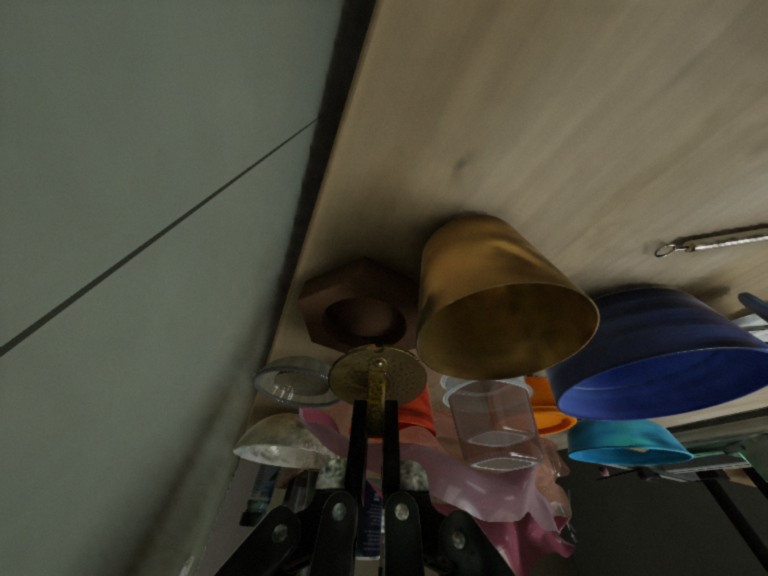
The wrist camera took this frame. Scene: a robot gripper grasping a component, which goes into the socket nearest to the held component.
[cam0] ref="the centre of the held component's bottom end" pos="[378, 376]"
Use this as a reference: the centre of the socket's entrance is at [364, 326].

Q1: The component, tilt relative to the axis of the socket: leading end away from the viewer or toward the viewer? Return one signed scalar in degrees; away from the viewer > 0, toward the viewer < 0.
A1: 12
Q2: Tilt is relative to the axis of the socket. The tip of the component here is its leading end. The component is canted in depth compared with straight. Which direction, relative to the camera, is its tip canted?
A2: Away from the camera
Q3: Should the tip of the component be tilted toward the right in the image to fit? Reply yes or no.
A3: yes
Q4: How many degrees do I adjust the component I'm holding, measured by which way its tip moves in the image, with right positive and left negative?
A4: 4°
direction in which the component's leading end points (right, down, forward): [-0.04, -0.54, 0.84]
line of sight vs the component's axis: 53°
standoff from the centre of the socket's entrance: 34.3 mm
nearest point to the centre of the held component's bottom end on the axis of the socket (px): [358, 373]
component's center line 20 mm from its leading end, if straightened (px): [375, 411]
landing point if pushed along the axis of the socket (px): [380, 330]
